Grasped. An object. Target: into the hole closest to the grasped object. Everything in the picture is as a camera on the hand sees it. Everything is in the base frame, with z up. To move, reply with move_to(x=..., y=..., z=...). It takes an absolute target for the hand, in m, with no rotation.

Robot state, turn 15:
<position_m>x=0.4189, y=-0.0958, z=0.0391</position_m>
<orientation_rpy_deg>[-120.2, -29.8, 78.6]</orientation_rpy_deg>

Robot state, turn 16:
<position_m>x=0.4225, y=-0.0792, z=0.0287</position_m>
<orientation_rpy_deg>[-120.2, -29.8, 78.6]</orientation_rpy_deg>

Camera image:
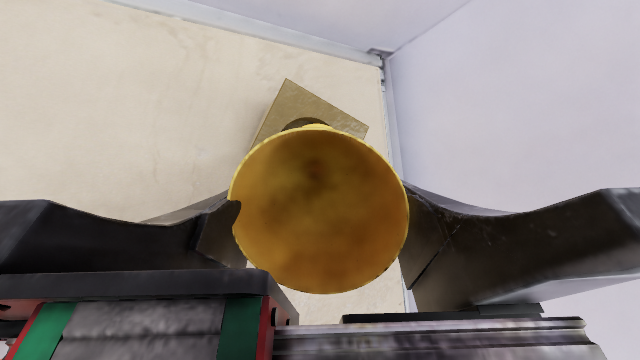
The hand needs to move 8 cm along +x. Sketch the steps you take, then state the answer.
Now at x=0.4225, y=-0.0792, z=0.0287
Move by x=0.0800, y=0.0000, z=0.0000
x: 0.4225 + 0.0800 = 0.5025
y: -0.0792 + 0.0000 = -0.0792
z: 0.0287 + 0.0000 = 0.0287
So: move_to(x=0.5025, y=-0.0792, z=0.0287)

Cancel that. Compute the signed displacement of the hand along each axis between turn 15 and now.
x=0.0036, y=0.0166, z=-0.0104

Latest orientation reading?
[-120.2, -29.8, 78.6]

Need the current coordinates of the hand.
x=0.4225, y=-0.0792, z=0.0287
